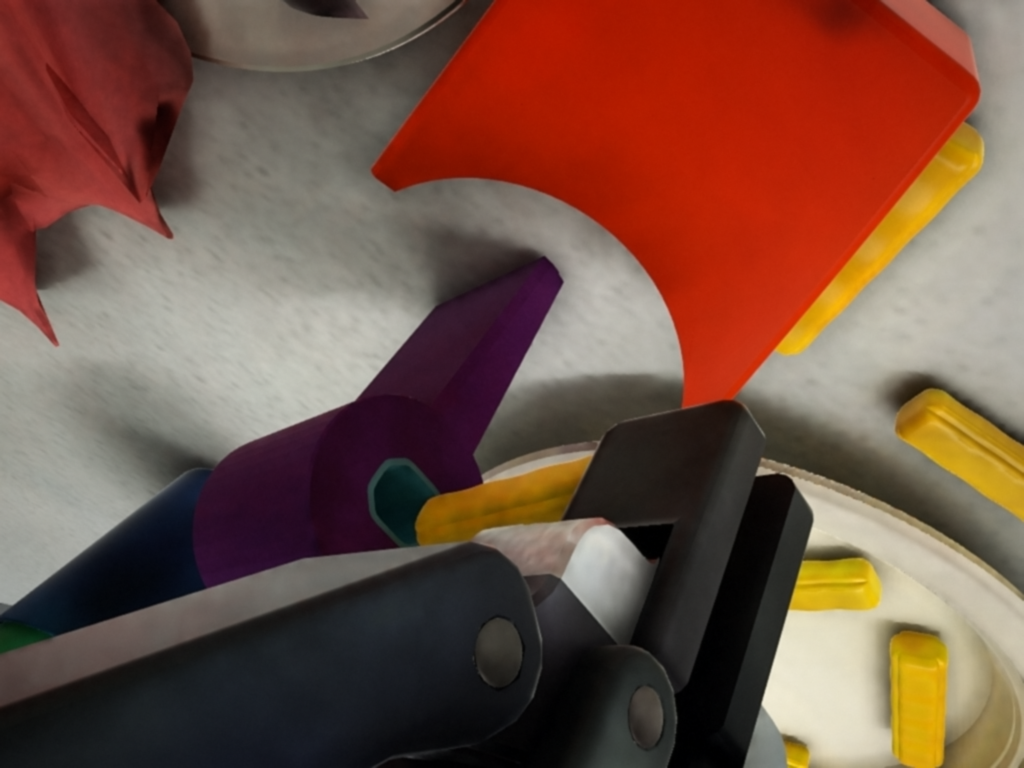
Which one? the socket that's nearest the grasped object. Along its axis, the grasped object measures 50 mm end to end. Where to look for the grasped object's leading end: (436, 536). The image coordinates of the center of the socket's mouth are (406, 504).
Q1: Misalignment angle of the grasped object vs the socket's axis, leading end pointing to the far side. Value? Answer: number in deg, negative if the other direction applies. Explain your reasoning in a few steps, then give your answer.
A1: If it were straight, the grasped object would be seen about 42° from end-on
It's seen about 46° from end-on
Its tail end leans 46 - 42 = 4° to the far side, so its leading end points to the near side
Answer: -4

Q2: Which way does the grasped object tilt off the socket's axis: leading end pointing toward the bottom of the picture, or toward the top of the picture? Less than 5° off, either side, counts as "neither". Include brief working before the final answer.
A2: Leading end at (436, 536)
20 mm back along its center line: (529, 514)
If it were straight, that would be at (523, 519)
The difference has a component of 3.1 px toward the top of the picture
At about 6.68 px/mm, that's 3.1 / 6.68 = 0.5 mm
Its tail end leans asin(0.5 / 20) = 1° that way, so its leading end points toward the bottom of the picture
Answer: neither
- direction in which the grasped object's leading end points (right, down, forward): [-0.76, 0.27, 0.59]
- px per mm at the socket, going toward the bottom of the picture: 5.9
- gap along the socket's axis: 5.9 mm
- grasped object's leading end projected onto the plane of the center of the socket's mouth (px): (413, 541)
